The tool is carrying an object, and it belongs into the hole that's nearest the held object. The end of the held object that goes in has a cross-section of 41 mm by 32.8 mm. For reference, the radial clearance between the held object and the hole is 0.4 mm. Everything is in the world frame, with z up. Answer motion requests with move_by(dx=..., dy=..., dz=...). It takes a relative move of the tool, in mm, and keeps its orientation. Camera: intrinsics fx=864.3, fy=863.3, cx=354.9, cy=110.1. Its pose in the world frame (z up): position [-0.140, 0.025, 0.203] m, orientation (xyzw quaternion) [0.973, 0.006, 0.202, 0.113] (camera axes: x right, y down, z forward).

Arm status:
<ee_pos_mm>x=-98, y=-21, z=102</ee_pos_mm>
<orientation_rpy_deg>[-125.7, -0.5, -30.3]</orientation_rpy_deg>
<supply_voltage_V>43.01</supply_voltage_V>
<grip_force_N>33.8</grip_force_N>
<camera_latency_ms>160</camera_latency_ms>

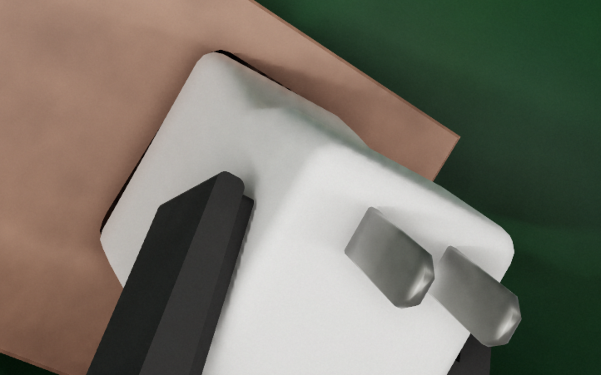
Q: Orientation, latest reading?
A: [-125.7, -0.5, -30.3]
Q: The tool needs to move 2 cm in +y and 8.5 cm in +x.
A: move_by(dx=85, dy=20, dz=0)
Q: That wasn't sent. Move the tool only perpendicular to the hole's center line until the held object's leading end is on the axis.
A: move_by(dx=1, dy=-1, dz=0)
